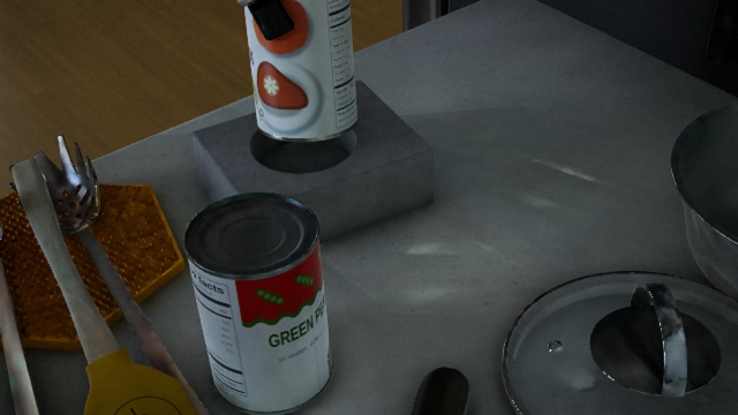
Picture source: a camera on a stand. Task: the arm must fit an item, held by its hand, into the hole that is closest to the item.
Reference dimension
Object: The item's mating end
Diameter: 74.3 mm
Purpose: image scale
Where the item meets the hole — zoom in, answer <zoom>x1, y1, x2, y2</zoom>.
<zoom>200, 0, 450, 250</zoom>
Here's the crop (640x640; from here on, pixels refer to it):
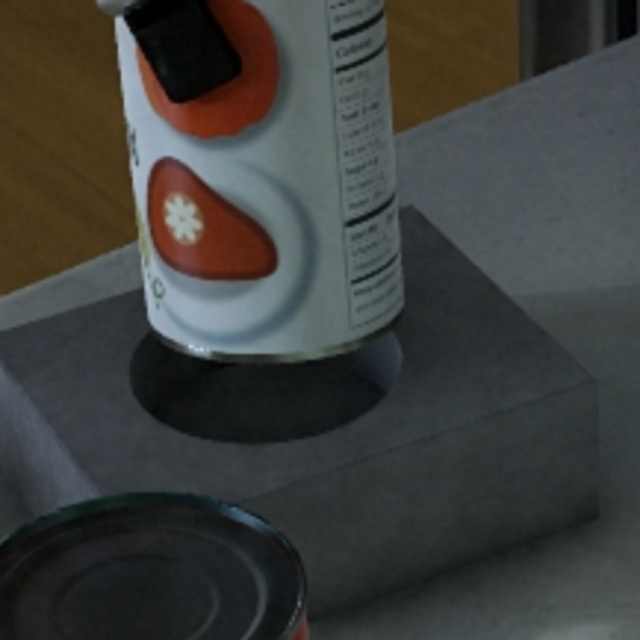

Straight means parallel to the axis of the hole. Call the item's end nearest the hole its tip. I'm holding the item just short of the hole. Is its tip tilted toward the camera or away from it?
Toward the camera.

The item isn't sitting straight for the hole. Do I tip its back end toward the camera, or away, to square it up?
Toward

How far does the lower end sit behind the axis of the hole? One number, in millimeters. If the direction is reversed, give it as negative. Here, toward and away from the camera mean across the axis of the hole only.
7.3

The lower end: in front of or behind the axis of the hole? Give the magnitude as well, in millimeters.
Behind, 7.3 mm

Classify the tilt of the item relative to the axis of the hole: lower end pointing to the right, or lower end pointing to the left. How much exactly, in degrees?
Left, 1°
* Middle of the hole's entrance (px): (265,363)
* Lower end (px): (276,316)
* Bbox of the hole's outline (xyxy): [129, 288, 401, 444]
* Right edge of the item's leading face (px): (406,305)
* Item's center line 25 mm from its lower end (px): (270,234)
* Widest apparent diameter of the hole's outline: 273 px
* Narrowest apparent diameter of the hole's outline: 154 px
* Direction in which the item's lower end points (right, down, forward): [0.05, 0.89, 0.45]
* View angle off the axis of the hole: 56°
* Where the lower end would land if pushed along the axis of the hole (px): (279,347)
